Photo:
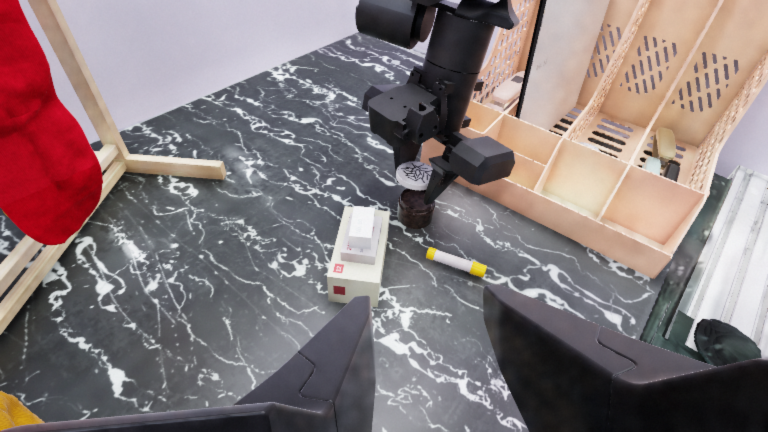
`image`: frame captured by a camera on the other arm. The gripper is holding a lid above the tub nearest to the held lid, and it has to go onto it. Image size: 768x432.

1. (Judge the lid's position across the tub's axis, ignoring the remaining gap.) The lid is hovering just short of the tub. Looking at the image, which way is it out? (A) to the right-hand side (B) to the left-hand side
B
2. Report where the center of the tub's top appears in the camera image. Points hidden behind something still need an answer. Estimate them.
[417, 197]
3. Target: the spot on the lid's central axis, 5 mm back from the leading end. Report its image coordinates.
[416, 174]
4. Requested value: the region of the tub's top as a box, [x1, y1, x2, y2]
[400, 186, 434, 209]
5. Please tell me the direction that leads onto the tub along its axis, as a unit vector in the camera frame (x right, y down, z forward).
[-0.05, 0.70, 0.71]
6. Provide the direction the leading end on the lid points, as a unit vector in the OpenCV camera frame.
[-0.08, 0.75, 0.66]
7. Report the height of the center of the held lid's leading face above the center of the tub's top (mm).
27
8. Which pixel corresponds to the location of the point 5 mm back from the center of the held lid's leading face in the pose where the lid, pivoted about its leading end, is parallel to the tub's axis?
[416, 175]
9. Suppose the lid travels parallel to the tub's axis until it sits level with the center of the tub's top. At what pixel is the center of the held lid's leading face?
[413, 195]
